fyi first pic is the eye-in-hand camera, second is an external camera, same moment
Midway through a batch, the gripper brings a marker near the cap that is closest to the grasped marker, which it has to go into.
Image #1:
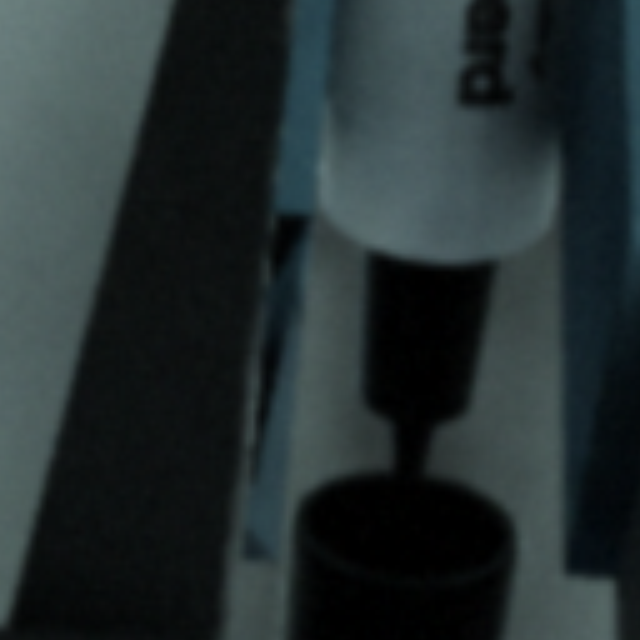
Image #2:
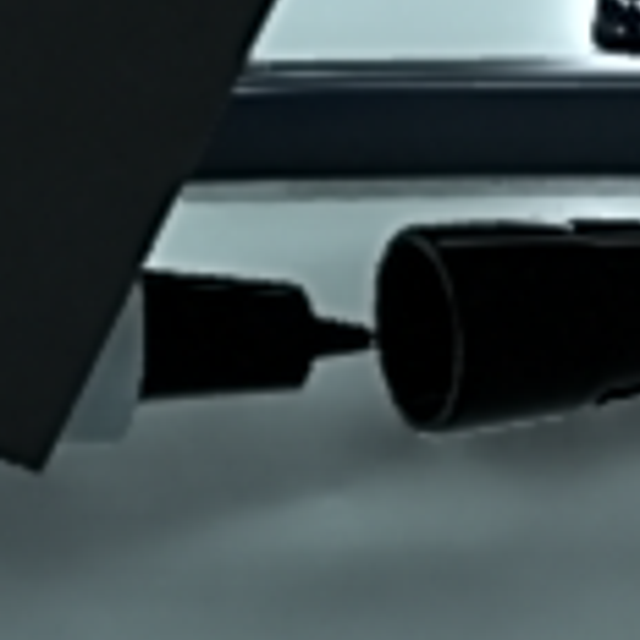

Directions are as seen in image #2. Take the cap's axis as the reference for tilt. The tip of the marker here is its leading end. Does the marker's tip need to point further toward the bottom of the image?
No

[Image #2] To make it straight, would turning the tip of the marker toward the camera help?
Yes

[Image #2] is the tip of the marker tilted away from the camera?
yes

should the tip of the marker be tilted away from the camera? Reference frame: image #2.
no
